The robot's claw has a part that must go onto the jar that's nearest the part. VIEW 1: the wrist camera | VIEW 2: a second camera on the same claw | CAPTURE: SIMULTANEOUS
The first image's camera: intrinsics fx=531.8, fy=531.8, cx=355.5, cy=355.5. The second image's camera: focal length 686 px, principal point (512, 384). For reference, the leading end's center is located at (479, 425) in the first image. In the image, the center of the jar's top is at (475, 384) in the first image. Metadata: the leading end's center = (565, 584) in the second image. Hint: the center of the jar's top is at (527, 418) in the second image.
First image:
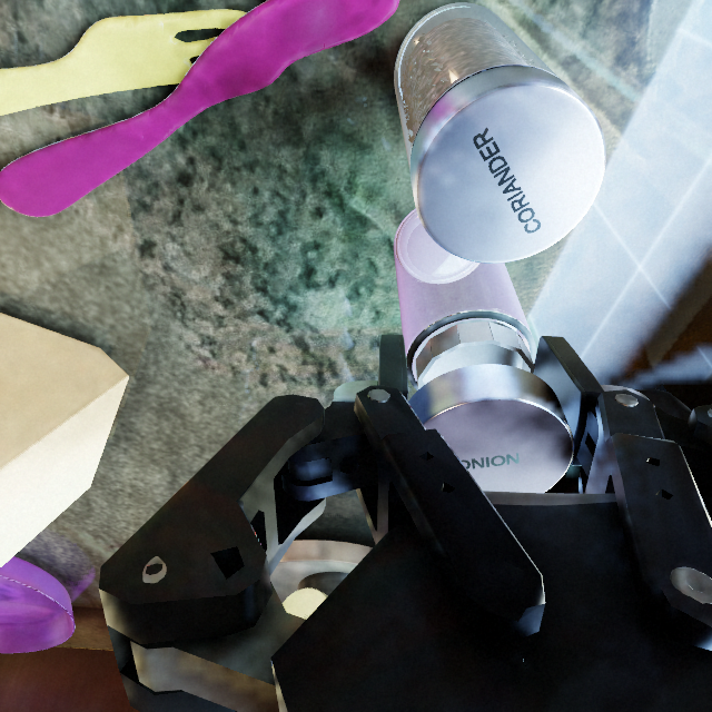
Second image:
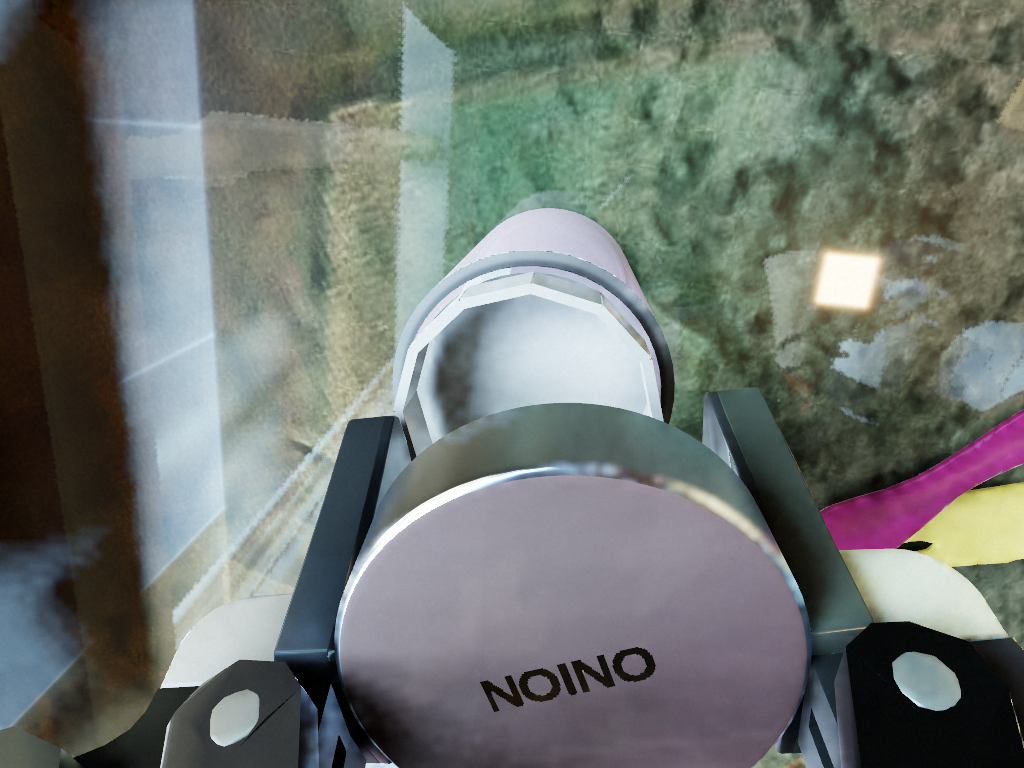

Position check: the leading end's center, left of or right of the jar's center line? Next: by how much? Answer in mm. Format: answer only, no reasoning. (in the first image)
Left, 1.7 mm

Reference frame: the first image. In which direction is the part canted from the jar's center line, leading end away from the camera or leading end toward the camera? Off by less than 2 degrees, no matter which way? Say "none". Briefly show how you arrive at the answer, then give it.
If it were straight, the part would be seen about 51° from end-on
It's seen about 46° from end-on
Its tail end leans 51 - 46 = 5° toward the camera, so its leading end points away from the camera
Final answer: Away

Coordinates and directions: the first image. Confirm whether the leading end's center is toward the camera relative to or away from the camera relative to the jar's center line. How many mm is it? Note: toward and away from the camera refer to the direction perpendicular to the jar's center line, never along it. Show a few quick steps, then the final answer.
The first image: leading end at (479, 425), jar at (475, 384)
The second image: leading end at (565, 584), jar at (527, 418)
Let g be the gap along the axis, d the offset away from the first image's camera, and s the offset to the right in the first image
s ≈ -1.7 mm
In the first image it looks 11.1 mm out along the axis: 0.73 g + 0.68 d = 11.1
In the second image it looks 16.9 mm out along the axis: 0.37 g - 0.79 d + 0.49 s = 16.9
Solving: g = 25.1 mm, d = -10.7 mm
Final answer: Toward, 10.7 mm

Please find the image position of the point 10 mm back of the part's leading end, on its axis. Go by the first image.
(485, 453)

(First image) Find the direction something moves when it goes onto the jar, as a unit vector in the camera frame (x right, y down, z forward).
[0.00, -0.67, 0.74]

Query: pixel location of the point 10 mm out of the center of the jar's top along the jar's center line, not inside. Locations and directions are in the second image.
(522, 447)

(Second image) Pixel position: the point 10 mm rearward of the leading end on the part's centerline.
(567, 654)

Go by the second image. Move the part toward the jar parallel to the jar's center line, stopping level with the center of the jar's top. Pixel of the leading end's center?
(567, 478)

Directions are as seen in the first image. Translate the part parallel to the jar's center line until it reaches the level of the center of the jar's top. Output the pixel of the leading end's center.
(464, 362)

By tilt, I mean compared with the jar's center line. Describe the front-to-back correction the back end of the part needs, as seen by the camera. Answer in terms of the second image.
Leaning toward the camera

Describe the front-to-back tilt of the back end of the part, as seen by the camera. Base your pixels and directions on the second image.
Leaning away from the camera
